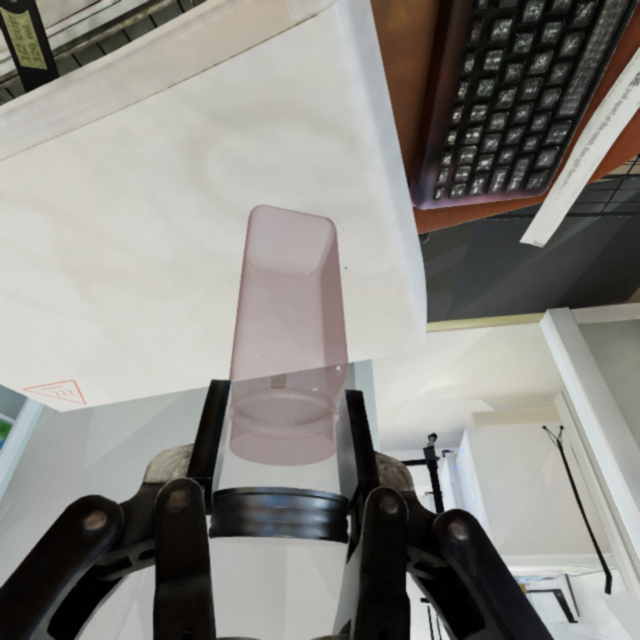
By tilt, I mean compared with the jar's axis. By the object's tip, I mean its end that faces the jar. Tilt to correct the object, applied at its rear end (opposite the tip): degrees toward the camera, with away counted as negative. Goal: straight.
4°
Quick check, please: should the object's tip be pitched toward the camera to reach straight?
No
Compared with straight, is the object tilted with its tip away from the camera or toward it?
It's tilted with its tip toward the camera.
